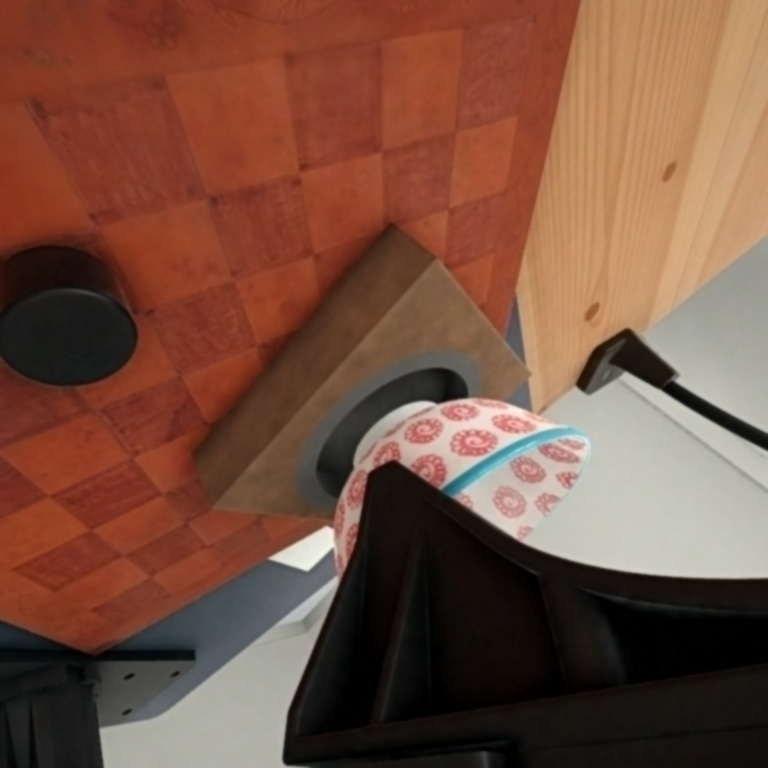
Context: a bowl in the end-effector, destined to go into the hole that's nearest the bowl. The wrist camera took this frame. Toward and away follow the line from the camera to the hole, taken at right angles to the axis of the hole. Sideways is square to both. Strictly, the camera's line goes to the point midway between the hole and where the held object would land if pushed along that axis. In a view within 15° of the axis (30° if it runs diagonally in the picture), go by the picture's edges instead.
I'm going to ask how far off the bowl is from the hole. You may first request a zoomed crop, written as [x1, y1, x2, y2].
[220, 300, 490, 570]
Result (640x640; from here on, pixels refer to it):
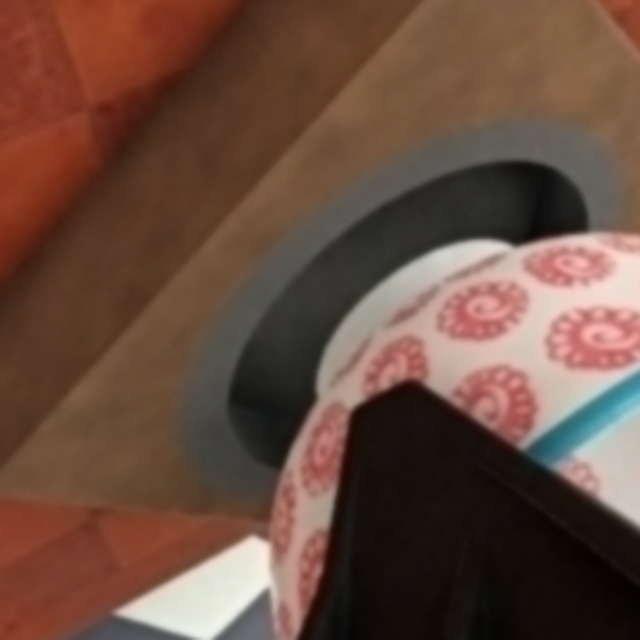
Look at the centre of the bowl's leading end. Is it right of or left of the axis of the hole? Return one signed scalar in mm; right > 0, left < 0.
+0.2
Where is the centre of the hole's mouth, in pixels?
[420, 328]
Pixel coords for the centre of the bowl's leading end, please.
[424, 331]
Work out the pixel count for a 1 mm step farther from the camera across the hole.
2.5
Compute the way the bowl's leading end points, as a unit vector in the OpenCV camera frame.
[-0.51, -0.63, 0.59]
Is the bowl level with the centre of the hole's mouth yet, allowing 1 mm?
Yes
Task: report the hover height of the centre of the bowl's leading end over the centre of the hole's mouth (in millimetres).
0.3 mm
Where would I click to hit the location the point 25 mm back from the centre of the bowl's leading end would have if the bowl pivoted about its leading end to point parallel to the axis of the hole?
[495, 424]
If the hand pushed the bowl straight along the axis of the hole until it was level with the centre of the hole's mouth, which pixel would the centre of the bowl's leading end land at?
[423, 330]
